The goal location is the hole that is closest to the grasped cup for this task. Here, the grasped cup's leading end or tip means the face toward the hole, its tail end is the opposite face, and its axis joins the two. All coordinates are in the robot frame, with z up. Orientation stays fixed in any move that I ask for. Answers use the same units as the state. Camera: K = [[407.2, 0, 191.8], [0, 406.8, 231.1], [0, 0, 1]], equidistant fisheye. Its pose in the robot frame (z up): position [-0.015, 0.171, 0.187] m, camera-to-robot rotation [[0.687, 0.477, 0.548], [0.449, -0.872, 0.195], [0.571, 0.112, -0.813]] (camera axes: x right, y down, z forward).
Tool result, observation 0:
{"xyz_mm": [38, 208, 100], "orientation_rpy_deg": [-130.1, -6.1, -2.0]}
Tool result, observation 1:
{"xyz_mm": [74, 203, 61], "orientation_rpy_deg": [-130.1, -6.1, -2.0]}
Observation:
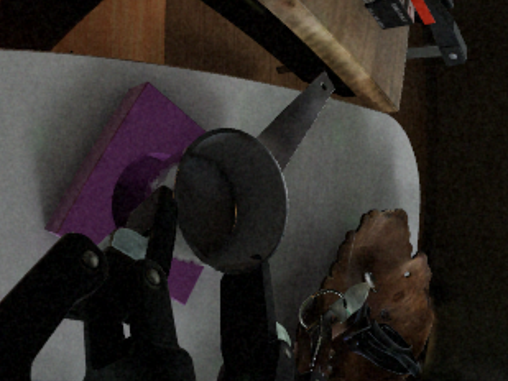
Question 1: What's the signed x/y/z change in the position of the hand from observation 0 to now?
[36, -5, -39]

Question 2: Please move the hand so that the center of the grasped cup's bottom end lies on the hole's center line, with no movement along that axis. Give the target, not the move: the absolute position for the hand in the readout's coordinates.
[78, 205, 61]
